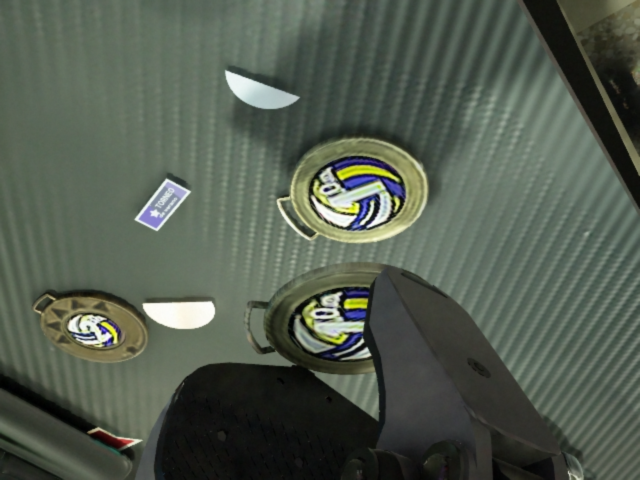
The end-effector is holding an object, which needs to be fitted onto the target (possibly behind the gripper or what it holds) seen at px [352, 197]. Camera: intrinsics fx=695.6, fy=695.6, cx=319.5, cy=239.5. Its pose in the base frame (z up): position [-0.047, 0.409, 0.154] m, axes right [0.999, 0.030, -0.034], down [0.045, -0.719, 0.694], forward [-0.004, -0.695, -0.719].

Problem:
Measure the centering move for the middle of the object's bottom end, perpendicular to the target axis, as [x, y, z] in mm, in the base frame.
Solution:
[2.5, -10.0, 0.0]
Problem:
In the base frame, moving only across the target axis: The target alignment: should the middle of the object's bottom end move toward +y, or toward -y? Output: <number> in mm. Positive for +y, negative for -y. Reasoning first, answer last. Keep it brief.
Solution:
Move to the right ≈ 2.0 mm, along [1.00, 0.05, 0.00]
Move further from the camera ≈ 10.2 mm, along [0.05, -1.00, 0.00]
y: 2.0 × 0.05 + 10.2 × -1.0 = -10.1 mm
So: -10.1
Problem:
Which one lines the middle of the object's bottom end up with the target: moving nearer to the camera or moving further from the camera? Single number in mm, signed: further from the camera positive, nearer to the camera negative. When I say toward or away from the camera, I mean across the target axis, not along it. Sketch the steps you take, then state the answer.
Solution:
Leading end at (343, 320), target at (352, 197)
Gap along the axis ≈ 53.4 mm
Pushed straight on, it lands at (345, 169)
Its miss has a component of 28.2 px nearer to the camera
Scale that way ≈ 2.77 px/mm
Offset = 28.2 / 2.77 = 10.2 mm
So: 10.2
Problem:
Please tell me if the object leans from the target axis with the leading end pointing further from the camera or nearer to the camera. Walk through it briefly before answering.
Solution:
If it were straight, the object would be seen about 51° from end-on
It's seen about 54° from end-on
Its rear end leans 54 - 51 = 3° further from the camera, so its leading end points nearer to the camera
So: Nearer
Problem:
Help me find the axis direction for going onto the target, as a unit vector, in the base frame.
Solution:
[0.00, 0.00, -1.00]
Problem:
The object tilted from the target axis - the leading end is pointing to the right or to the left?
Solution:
Left
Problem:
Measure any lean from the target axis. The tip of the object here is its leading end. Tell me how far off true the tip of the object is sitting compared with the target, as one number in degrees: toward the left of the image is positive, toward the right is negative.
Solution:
3°
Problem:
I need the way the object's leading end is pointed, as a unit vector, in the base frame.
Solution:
[-0.06, 0.06, -1.00]
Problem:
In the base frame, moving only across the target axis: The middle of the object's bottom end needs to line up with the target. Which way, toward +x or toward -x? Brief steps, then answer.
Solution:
Move to the right ≈ 2.0 mm, along [1.00, 0.05, 0.00]
Move further from the camera ≈ 10.2 mm, along [0.05, -1.00, 0.00]
x: 2.0 × 1.0 + 10.2 × 0.05 = 2.5 mm
So: +x
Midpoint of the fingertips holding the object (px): (356, 319)
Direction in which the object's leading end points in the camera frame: [-0.03, -0.73, 0.68]
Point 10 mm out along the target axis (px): (352, 221)
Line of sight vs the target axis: 40°
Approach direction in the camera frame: [0.03, -0.69, 0.72]
